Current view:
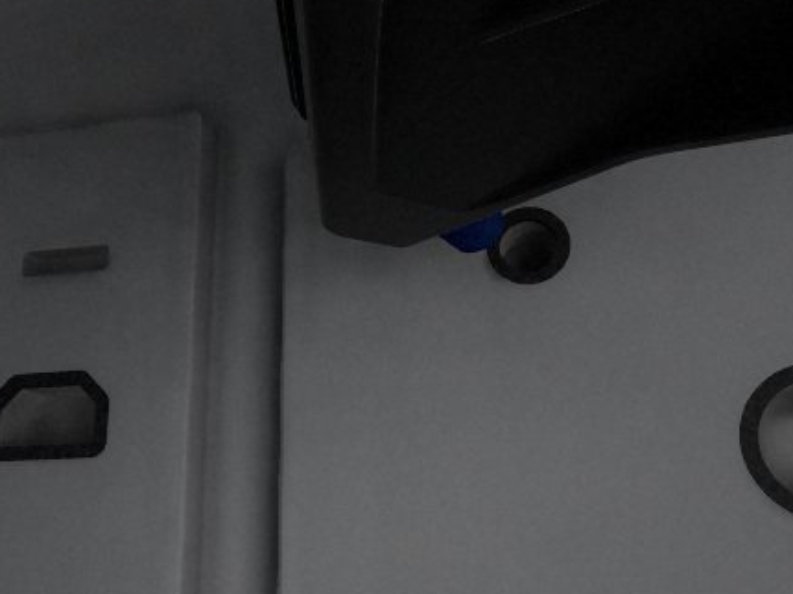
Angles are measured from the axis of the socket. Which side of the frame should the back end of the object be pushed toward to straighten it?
Right

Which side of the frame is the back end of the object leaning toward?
Left

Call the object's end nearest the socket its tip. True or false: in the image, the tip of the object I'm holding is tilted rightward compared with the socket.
True

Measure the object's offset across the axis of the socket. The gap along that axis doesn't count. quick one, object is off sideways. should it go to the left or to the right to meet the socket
to the right

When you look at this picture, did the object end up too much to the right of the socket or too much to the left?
left

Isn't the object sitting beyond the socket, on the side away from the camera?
No

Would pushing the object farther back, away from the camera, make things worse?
No

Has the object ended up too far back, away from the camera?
No
